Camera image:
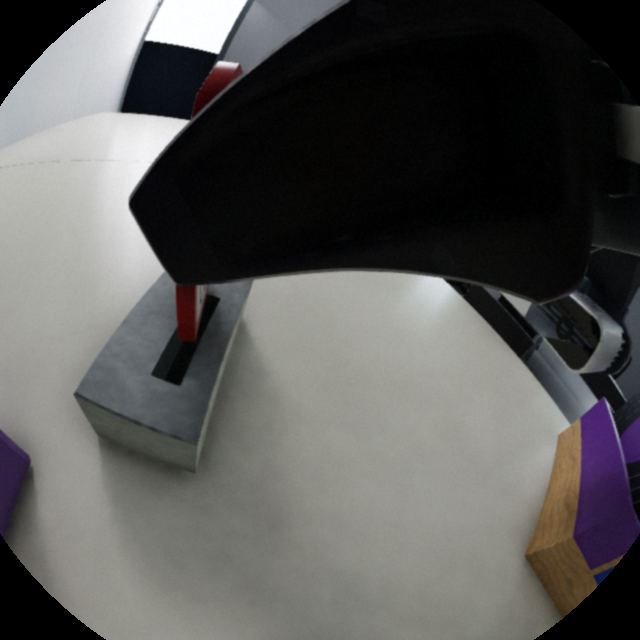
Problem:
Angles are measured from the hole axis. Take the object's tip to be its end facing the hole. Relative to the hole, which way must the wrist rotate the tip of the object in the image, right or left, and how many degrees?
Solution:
Left, 6 degrees
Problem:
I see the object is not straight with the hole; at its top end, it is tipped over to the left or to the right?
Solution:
It is tipped to the left.
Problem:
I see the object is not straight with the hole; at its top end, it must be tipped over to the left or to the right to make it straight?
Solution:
It must be tipped to the right.
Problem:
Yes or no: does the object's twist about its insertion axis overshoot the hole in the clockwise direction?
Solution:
No
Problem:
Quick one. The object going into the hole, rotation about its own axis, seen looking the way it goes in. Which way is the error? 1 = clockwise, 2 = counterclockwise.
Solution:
2
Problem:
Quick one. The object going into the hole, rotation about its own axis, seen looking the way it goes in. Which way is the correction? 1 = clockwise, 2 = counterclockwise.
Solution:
1
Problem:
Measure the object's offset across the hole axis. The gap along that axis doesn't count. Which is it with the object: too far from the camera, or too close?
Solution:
Too far from the camera, 10.7 mm.
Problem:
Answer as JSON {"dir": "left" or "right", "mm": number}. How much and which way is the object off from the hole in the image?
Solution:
{"dir": "right", "mm": 1.2}
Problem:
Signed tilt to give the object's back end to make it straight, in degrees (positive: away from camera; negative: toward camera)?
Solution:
-2°
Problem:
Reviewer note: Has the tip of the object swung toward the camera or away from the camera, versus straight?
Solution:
The tip has swung 2° toward the camera.
